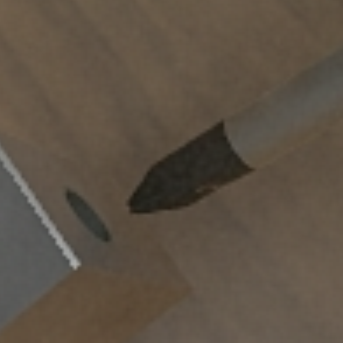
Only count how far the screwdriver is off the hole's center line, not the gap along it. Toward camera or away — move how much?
6 mm toward the camera.
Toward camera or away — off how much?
6 mm away from the camera.
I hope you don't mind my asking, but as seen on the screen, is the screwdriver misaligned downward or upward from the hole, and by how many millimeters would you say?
Downward, 2 mm
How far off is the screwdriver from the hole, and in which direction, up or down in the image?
2 mm down
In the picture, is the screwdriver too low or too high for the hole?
It's too low in the picture.
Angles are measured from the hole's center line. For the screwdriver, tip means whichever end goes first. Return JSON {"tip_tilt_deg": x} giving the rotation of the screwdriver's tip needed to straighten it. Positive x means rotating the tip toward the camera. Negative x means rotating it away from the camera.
{"tip_tilt_deg": 14.8}
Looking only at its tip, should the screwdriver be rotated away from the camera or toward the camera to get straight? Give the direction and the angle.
Toward the camera, 14.8°
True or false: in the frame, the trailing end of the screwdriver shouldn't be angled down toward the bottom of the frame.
True
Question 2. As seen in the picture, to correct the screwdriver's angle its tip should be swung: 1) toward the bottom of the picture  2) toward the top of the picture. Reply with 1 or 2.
1
